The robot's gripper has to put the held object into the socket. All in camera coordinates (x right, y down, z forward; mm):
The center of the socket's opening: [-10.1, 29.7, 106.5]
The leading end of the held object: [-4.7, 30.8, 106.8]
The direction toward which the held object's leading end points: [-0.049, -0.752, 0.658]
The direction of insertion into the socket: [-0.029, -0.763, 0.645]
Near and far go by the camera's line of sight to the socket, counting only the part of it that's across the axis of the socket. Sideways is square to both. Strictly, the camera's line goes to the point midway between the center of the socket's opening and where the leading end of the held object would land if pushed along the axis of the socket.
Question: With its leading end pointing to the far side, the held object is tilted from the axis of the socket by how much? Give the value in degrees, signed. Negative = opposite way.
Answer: 1.1

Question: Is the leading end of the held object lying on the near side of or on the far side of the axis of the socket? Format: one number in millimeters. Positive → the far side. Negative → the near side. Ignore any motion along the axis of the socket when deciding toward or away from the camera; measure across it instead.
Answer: 0.6

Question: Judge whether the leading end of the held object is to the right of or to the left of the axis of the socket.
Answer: right

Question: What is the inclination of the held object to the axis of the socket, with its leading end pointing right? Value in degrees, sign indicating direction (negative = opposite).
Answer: -1.1
